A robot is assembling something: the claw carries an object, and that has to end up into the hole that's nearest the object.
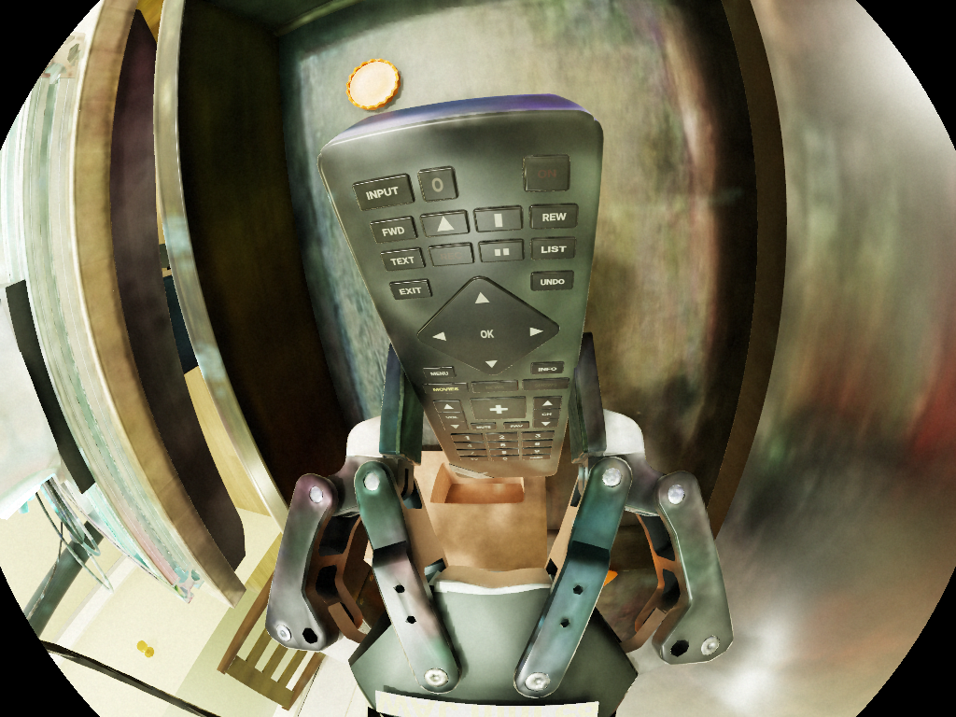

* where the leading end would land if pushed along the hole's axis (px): [509, 478]
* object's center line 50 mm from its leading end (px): [499, 408]
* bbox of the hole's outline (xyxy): [431, 460, 524, 503]
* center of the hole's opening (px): [478, 482]

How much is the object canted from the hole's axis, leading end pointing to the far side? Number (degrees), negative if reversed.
12.6

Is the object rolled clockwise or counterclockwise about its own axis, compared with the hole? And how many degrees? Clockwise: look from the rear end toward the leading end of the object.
counterclockwise, 0.7°
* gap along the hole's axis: 23.8 mm
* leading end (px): [506, 455]
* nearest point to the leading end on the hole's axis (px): [471, 459]
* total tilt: 12.6°
